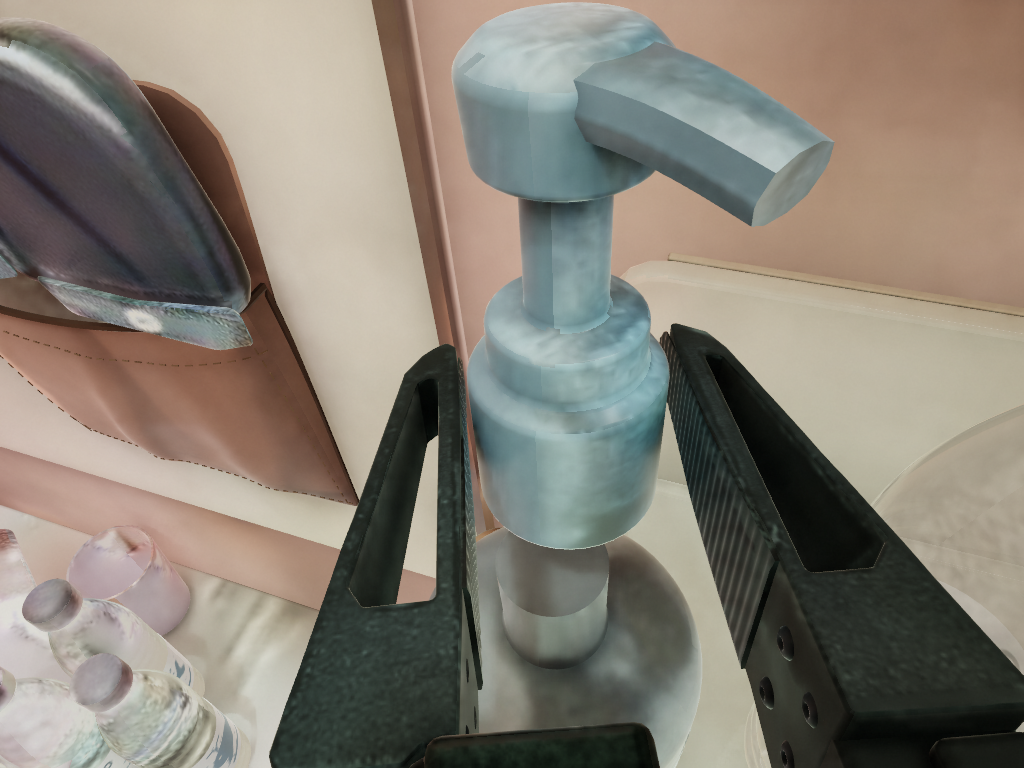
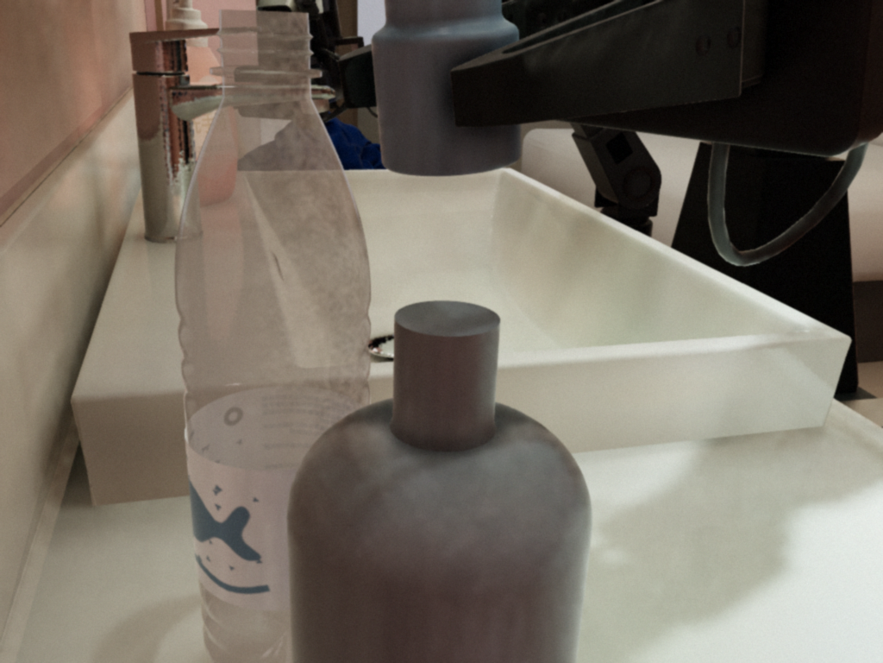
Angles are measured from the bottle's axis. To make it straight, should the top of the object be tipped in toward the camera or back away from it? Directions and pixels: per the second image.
It should be tipped 3 degrees back away from the camera.
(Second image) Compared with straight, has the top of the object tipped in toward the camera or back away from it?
It has tipped 3 degrees in toward the camera.
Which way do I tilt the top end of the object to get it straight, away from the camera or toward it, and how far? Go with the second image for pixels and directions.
Away from the camera, 3 degrees
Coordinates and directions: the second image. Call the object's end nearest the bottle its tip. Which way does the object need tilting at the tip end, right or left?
Left
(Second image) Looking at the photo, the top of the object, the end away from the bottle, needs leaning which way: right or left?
right
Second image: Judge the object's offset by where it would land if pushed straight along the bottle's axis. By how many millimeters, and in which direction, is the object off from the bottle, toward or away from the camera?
3.9 mm away from the camera
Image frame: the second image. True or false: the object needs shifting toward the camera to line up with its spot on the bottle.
True
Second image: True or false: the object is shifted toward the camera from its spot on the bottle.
False
